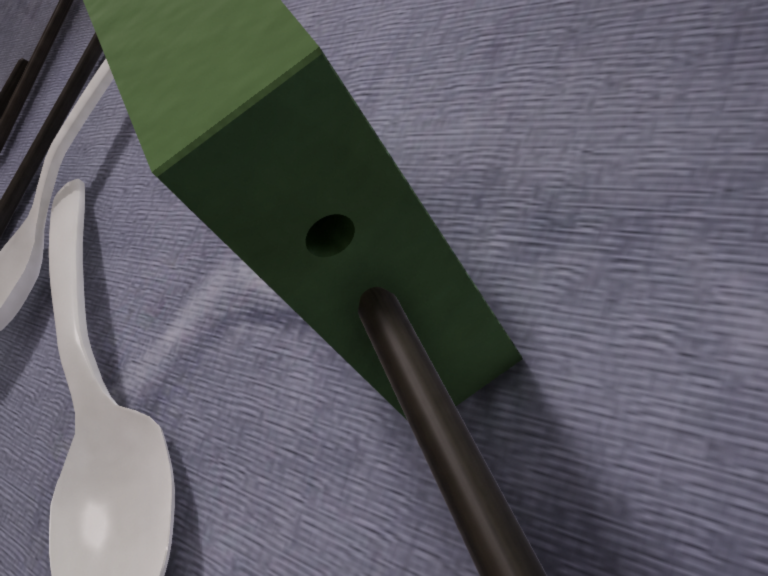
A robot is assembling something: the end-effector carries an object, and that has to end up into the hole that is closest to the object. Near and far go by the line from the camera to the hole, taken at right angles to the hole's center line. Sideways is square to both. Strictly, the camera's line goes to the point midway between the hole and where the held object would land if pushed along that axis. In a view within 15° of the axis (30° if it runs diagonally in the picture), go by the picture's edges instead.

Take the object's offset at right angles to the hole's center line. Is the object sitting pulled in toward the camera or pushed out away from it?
Pushed out away from the camera, 3 mm.
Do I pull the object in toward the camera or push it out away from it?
Pull it in toward the camera, 3 mm.
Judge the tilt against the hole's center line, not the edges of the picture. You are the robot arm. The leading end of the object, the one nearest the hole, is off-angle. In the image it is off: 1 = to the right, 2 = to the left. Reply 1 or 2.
1
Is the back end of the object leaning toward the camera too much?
Yes
